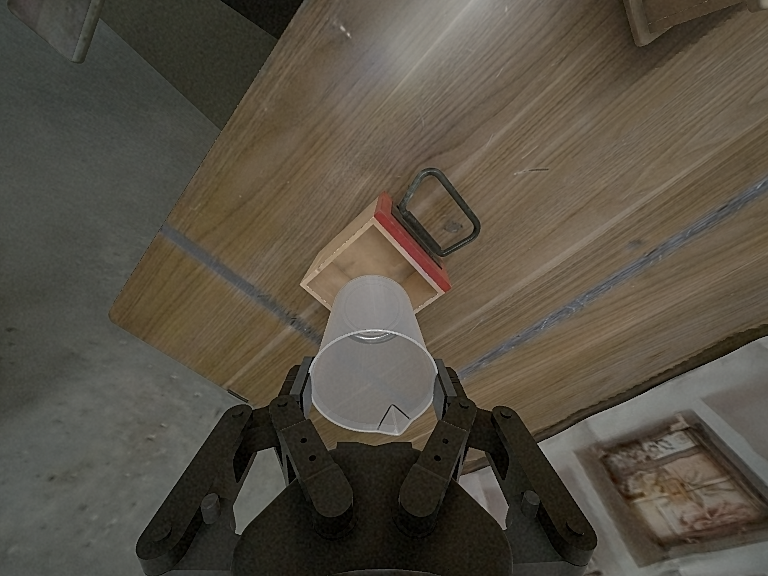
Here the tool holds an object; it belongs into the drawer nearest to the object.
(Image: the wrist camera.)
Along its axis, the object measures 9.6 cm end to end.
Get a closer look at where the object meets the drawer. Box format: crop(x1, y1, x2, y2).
crop(200, 110, 580, 490)
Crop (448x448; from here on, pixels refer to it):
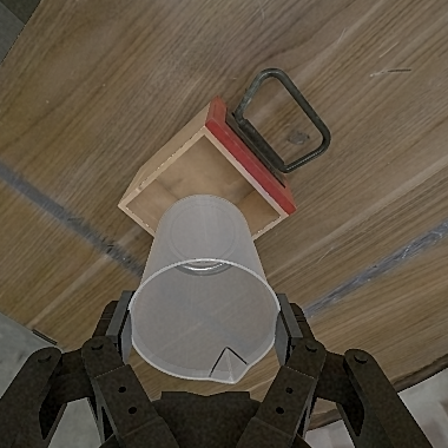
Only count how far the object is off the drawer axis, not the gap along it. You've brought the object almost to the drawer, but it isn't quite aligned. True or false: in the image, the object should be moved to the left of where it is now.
True
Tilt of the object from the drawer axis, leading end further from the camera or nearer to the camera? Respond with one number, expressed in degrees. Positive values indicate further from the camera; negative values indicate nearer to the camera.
7
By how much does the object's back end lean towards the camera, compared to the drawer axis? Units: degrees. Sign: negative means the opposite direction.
7
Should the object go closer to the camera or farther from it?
Farther
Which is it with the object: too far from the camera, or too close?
Too close to the camera, 15.8 mm.
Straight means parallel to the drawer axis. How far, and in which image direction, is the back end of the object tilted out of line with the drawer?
4° to the right
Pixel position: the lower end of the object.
[203, 233]
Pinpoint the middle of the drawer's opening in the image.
[202, 211]
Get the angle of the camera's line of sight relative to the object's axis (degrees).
28
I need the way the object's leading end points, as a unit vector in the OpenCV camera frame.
[-0.05, -0.40, 0.91]
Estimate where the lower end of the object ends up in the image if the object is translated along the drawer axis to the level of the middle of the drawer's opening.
[208, 196]
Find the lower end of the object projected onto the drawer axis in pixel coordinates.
[196, 249]
